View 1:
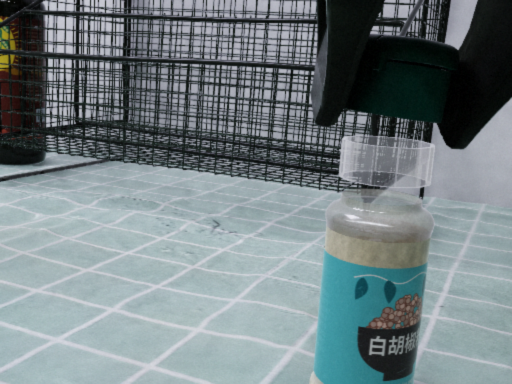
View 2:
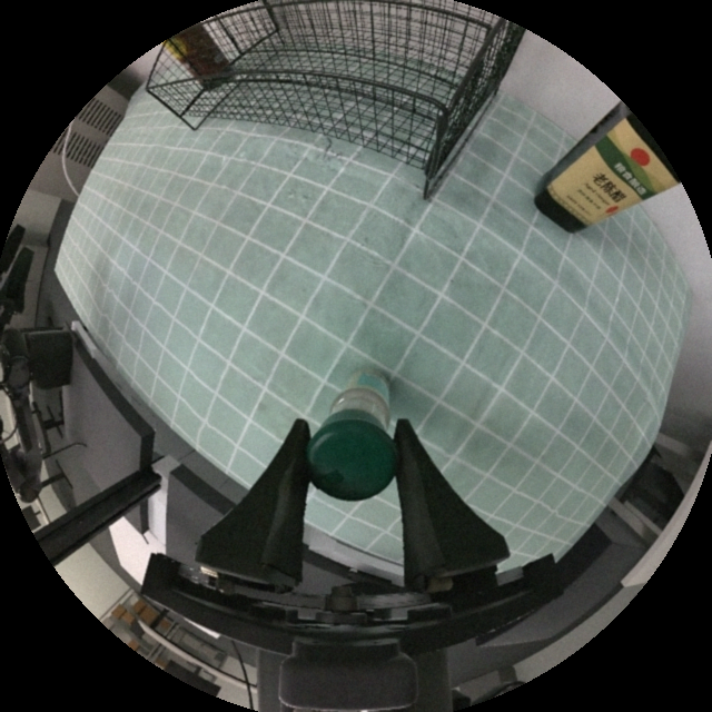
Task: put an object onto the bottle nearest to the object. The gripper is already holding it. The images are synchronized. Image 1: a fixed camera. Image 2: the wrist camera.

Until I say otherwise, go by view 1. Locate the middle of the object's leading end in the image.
(390, 115)
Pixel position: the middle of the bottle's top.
(387, 141)
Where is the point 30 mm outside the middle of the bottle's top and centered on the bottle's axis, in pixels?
(397, 50)
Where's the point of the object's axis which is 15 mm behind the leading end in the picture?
(399, 70)
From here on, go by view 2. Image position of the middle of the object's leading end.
(352, 442)
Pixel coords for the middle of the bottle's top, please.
(354, 434)
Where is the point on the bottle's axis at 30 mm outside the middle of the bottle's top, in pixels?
(345, 464)
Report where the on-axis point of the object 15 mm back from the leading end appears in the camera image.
(350, 457)
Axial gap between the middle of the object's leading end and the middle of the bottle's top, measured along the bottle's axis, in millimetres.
8.9 mm
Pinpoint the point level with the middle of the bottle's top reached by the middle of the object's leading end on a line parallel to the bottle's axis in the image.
(354, 435)
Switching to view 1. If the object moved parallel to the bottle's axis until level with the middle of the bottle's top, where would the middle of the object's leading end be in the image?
(387, 141)
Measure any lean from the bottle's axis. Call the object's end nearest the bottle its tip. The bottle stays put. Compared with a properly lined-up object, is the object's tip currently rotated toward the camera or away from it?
The tip is rotated 2° toward the camera.
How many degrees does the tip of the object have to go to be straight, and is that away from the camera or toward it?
2°, away from the camera
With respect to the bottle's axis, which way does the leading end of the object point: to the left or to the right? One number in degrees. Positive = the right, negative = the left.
-5
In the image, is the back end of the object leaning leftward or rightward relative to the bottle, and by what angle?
Rightward, 5°
